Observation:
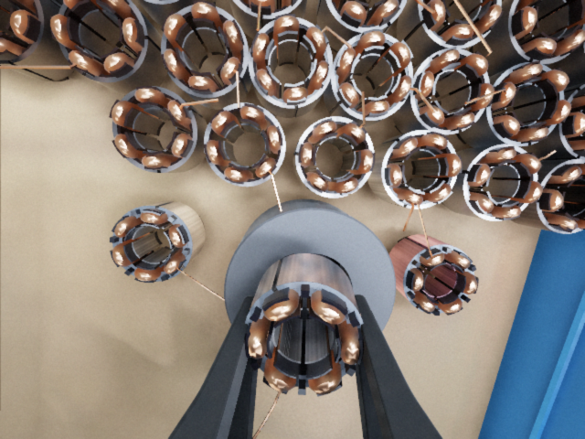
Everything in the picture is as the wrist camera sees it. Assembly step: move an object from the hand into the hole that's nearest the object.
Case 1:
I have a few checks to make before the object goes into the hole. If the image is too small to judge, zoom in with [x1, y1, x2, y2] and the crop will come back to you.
[190, 180, 430, 420]
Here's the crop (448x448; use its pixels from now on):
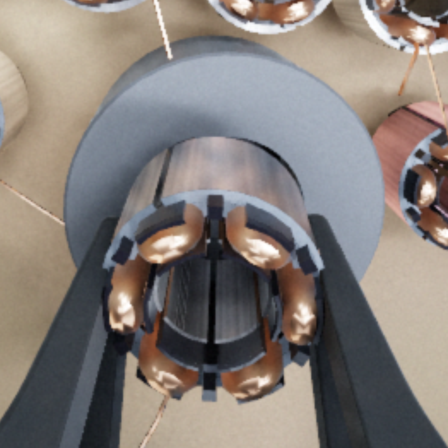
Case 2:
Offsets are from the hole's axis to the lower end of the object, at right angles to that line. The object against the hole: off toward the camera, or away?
toward the camera
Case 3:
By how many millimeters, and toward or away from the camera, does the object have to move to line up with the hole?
7.2 mm away from the camera.
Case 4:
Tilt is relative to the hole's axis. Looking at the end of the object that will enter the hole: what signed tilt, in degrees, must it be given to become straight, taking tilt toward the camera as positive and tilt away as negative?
-3°
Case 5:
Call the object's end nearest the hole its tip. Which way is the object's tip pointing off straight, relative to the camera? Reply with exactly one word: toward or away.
toward
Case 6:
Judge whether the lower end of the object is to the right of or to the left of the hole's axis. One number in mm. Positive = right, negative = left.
-2.3
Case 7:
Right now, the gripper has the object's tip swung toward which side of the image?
Right
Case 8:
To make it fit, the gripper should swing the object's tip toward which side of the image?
Left
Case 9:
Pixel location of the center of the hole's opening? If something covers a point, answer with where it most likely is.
(226, 213)
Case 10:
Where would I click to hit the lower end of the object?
(215, 209)
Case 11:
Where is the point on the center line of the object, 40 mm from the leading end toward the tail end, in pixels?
(210, 346)
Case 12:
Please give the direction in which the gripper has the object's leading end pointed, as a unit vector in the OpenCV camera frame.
[0.06, -0.24, 0.97]
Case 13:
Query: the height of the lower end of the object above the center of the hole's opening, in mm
12.1 mm
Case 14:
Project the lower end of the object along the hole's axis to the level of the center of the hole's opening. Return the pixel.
(210, 188)
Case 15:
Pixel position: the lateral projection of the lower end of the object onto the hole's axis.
(232, 236)
